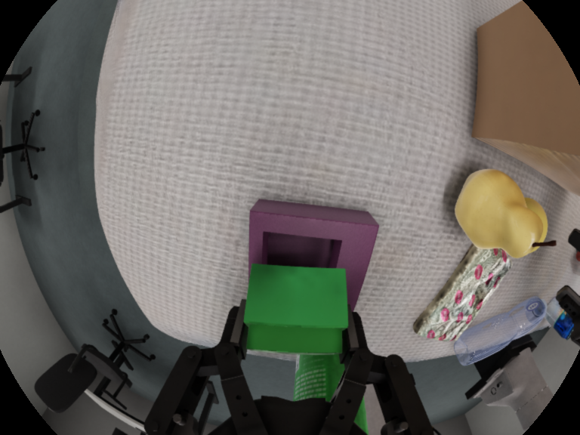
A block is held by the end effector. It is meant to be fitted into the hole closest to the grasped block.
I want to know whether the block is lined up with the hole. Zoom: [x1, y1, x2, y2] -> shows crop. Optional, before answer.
[240, 160, 450, 370]
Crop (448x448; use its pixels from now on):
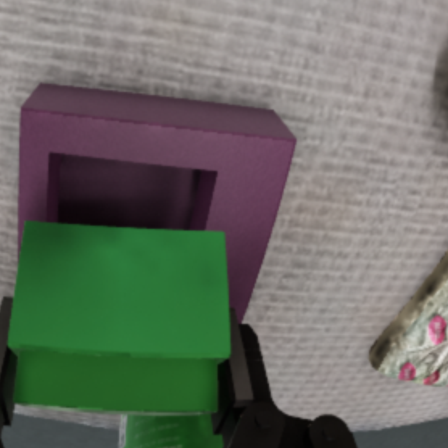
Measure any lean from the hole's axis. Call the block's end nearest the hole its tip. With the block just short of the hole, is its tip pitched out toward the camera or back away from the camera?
Out toward the camera
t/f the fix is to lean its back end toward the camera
true
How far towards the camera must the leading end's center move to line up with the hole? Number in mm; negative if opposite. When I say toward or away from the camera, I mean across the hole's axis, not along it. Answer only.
0
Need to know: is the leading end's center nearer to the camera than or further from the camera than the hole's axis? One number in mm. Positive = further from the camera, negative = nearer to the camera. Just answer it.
0
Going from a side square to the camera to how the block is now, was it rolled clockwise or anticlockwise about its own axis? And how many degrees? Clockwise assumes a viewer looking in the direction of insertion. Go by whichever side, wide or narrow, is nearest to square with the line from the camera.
Clockwise, 2 deg
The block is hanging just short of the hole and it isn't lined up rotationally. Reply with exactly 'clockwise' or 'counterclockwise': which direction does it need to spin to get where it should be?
clockwise
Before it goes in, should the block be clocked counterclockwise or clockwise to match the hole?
clockwise
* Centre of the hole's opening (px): x=124, y=230
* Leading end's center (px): x=120, y=261
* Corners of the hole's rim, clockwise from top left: x=49, y=151, x=217, y=171, x=189, y=295, x=43, y=279
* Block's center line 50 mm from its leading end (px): x=113, y=403
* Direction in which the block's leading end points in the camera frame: [0.06, -0.79, 0.61]
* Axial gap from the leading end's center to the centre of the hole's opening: 21 mm
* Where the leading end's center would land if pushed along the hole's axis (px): x=123, y=230
